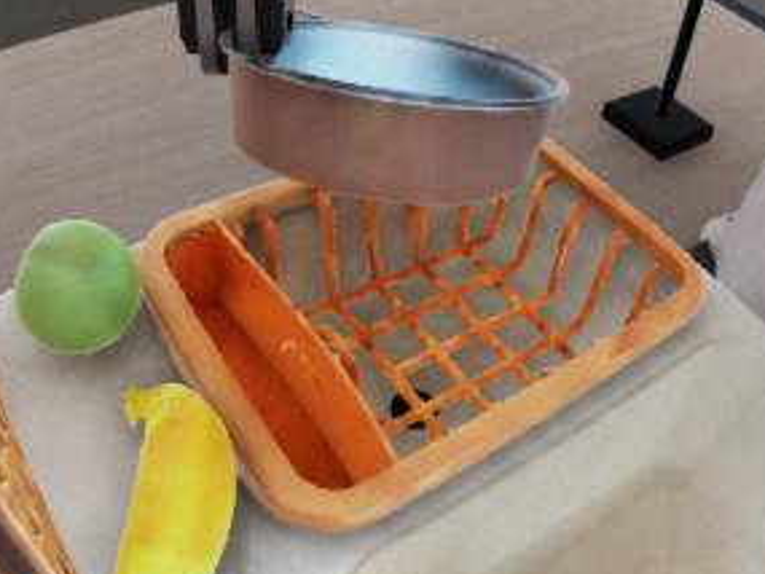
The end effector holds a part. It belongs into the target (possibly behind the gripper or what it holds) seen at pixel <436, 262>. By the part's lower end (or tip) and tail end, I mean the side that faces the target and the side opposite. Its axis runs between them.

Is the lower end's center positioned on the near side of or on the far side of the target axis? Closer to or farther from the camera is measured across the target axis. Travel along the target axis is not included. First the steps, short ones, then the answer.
Lower end at (380, 151), target at (436, 262)
Gap along the axis ≈ 29.2 mm
Pushed straight in, it lands at (374, 225)
Its miss has a component of 29.4 px to the far side
Scale that way ≈ 2.2 px/mm
Offset = 29.4 / 2.2 = 13.4 mm
Answer: far side

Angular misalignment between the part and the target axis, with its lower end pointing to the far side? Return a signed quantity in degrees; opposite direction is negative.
-19

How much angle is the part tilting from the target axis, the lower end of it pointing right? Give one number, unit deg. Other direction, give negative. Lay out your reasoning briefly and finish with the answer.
Lower end at (380, 151)
20 mm back along its center line: (390, 84)
If it were straight, that would be at (385, 93)
The difference has a component of 3.4 px right
At about 3.58 px/mm, that's 3.4 / 3.58 = 0.9 mm
Its tail end leans asin(0.9 / 20) = 3° that way, so its lower end points left
Answer: -3
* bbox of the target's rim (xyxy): [150, 116, 705, 505]
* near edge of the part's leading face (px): (369, 204)
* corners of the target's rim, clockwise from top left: (150, 240), (504, 116), (705, 282), (317, 505)
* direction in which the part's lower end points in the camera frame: [-0.14, 0.90, 0.42]
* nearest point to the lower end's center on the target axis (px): (448, 187)
